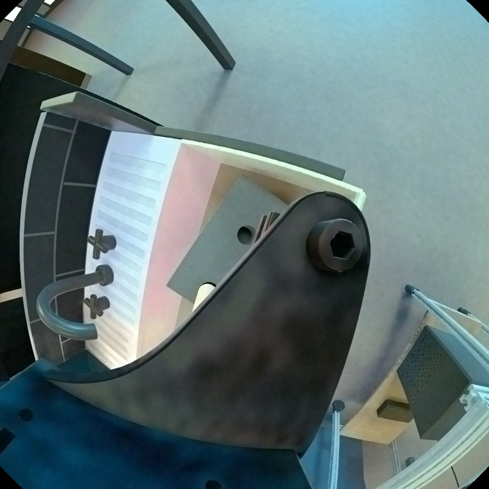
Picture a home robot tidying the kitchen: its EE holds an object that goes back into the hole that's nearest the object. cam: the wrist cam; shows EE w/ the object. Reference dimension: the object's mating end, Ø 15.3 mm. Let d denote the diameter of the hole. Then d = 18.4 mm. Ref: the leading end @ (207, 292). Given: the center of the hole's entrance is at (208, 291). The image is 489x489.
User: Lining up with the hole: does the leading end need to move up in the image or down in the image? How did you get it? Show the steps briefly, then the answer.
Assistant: Leading end at (207, 292), hole at (208, 291)
Gap along the axis ≈ 23.5 mm
Pushed straight in, it lands at (207, 286)
Its miss has a component of 4.9 px up in the image
Scale that way ≈ 1.06 px/mm
Offset = 4.9 / 1.06 = 4.6 mm
Final answer: down
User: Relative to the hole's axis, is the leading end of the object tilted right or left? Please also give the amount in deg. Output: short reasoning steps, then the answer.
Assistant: Leading end at (207, 292)
10 mm back along its center line: (207, 295)
If it were straight, that would be at (207, 295)
The difference has a component of 0.1 px left
At about 1.29 px/mm, that's 0.1 / 1.29 = 0.1 mm
Its tail end leans asin(0.1 / 10) = 1° that way, so its leading end points right
Final answer: right, 1°
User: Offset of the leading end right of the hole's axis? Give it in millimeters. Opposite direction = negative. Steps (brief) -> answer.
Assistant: Leading end at (207, 292), hole at (208, 291)
Gap along the axis ≈ 23.5 mm
Pushed straight in, it lands at (207, 286)
Its miss has a component of 1.2 px left
Scale that way ≈ 1.08 px/mm
Offset = 1.2 / 1.08 = 1.1 mm
Final answer: -1.1
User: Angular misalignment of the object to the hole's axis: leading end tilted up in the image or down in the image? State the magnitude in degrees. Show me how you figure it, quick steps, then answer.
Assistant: Leading end at (207, 292)
10 mm back along its center line: (207, 295)
If it were straight, that would be at (207, 295)
The difference has a component of 0.2 px up in the image
At about 1.25 px/mm, that's 0.2 / 1.25 = 0.2 mm
Its tail end leans asin(0.2 / 10) = 1° that way, so its leading end points down in the image
Final answer: down, 1°
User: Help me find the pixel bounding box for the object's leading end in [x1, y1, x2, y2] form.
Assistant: [198, 283, 216, 301]
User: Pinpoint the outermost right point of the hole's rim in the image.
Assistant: (218, 291)
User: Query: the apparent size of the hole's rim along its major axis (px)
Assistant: 20 px
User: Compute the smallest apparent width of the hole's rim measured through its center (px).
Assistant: 19 px
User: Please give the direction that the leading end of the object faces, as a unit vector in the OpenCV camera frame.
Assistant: [-0.14, -0.01, 0.99]
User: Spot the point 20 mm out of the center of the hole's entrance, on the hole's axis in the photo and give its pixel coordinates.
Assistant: (208, 297)
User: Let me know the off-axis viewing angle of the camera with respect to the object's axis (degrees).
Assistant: 13°
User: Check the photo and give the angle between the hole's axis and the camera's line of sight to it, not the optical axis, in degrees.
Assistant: 13°
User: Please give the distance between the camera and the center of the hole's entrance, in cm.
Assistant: 21.2 cm
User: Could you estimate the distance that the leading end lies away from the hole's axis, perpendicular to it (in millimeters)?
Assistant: 4.8 mm
